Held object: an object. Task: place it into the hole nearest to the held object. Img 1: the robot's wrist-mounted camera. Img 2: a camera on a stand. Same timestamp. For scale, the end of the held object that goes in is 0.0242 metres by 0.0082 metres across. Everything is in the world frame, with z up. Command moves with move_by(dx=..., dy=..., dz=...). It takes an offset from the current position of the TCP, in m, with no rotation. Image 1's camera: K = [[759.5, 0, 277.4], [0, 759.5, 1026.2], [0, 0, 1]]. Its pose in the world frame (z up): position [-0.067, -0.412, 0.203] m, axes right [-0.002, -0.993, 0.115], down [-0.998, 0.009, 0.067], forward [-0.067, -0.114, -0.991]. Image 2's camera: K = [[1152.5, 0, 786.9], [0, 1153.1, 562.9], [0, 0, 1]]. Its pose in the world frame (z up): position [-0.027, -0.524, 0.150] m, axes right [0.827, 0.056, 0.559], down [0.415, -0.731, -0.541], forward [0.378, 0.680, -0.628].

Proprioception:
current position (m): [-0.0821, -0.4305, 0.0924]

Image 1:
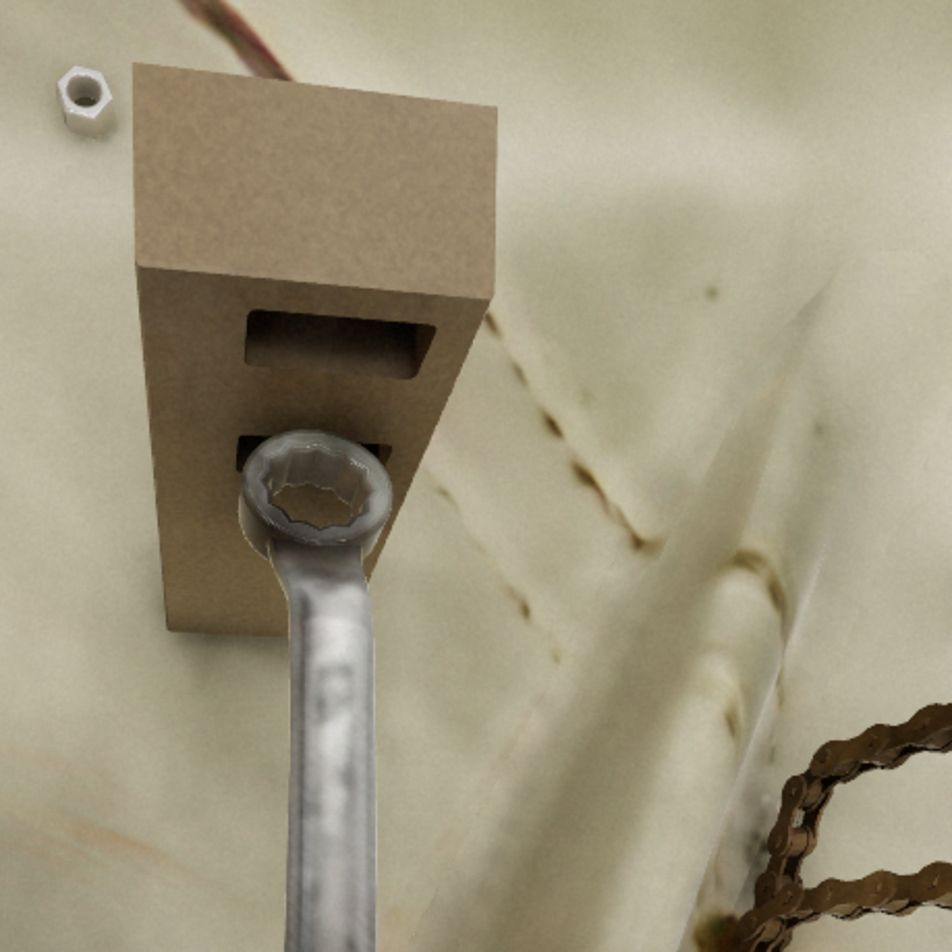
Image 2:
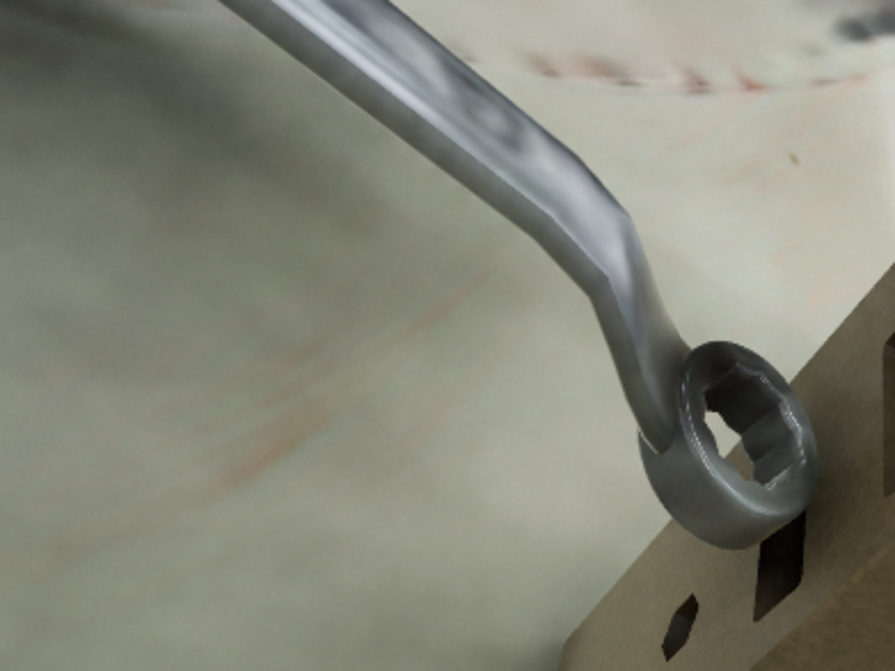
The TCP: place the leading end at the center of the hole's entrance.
move_by(dx=0.0009, dy=-0.0006, dz=-0.0042)
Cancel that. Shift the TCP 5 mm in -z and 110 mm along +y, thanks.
move_by(dx=0.0000, dy=0.1100, dz=-0.0050)
